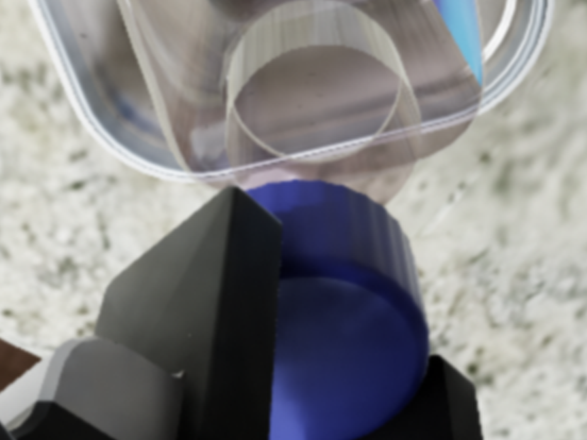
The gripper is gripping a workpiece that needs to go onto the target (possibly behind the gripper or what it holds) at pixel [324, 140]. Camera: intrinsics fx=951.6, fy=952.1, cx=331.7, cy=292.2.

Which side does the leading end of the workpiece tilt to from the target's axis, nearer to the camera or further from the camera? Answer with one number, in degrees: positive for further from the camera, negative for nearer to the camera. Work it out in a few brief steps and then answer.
If it were straight, the workpiece would be seen about 32° from end-on
It's seen about 37° from end-on
Its rear end leans 37 - 32 = 5° further from the camera, so its leading end points nearer to the camera
Answer: -5
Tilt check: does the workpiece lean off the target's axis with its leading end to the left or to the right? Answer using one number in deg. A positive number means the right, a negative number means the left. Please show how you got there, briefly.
Leading end at (298, 281)
10 mm back along its center line: (302, 330)
If it were straight, that would be at (301, 325)
The difference has a component of 0.0 px to the left
At about 8.19 px/mm, that's 0.0 / 8.19 = 0.0 mm
Its rear end leans asin(0.0 / 10) = 0° that way
Answer: 0
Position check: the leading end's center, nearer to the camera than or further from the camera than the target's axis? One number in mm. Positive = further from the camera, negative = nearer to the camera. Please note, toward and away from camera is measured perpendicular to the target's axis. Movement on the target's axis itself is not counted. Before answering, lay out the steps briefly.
Leading end at (298, 281), target at (324, 140)
Gap along the axis ≈ 9.6 mm
Pushed straight on, it lands at (295, 245)
Its miss has a component of 101.2 px further from the camera
Scale that way ≈ 6.65 px/mm
Offset = 101.2 / 6.65 = 15.2 mm
Answer: 15.2
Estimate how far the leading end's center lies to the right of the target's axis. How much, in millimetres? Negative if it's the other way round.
-5.4
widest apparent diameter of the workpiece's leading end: 238 px
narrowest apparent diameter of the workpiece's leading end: 190 px
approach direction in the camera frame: [-0.07, -0.54, 0.84]
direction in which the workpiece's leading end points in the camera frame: [-0.08, -0.61, 0.79]
